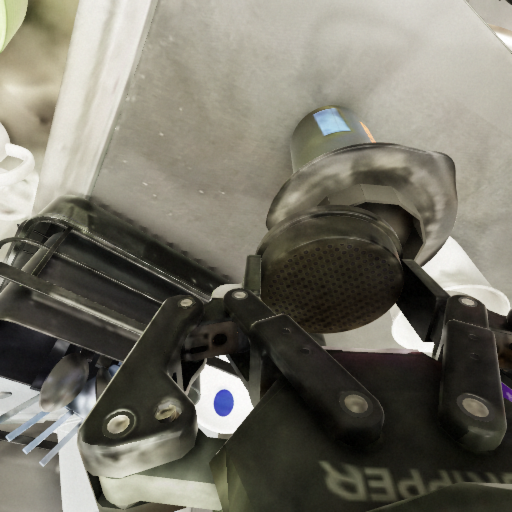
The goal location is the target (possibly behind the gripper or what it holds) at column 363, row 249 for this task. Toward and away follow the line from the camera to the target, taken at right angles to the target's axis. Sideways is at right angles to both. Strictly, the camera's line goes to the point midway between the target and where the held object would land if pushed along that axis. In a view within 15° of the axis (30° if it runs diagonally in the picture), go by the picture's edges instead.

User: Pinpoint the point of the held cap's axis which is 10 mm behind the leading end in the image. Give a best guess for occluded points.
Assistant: (328, 279)
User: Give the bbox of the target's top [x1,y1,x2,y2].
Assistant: [304, 199, 425, 288]
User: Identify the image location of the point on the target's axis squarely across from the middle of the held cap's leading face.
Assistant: (367, 263)
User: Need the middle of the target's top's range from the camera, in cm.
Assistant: 18.3 cm
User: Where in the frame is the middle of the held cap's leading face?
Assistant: (325, 265)
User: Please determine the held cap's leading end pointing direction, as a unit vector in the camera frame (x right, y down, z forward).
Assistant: [0.02, -0.67, 0.74]
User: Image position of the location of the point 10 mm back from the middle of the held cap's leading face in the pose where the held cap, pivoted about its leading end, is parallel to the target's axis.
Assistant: (328, 279)
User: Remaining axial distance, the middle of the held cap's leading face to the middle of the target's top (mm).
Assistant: 10.2 mm
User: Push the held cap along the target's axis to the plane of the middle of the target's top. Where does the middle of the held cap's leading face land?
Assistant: (322, 252)
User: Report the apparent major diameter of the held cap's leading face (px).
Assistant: 148
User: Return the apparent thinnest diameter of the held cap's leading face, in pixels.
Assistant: 104
